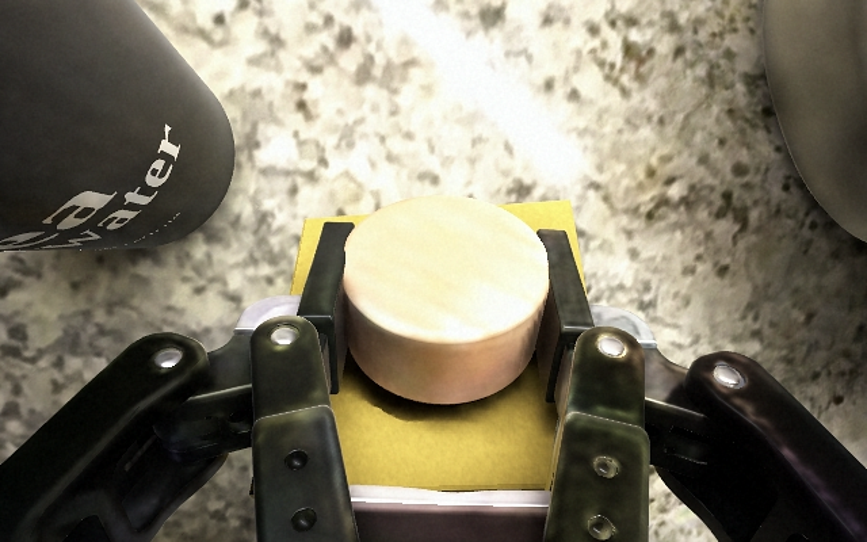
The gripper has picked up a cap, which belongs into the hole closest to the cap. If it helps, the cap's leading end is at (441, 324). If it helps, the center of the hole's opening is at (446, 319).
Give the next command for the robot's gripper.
Tilt the cap's back end 10 degrees left and 7 degrees closer to the camera, pivoting on its leading end. Shift the cap 1.6 mm right and 5.7 mm farther from the camera. Then push it straight in.

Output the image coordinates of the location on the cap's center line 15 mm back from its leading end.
(443, 281)

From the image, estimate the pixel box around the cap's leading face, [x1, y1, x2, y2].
[345, 260, 535, 406]

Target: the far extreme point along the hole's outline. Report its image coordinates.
(432, 249)

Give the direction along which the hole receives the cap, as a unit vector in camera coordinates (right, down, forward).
[0.12, 0.61, 0.78]

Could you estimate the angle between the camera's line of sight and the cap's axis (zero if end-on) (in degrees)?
41

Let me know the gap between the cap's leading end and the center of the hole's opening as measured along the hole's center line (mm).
6.7

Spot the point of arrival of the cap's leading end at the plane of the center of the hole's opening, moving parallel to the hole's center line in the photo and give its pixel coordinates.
(444, 339)

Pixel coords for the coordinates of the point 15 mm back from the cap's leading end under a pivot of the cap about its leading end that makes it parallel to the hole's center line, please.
(434, 289)
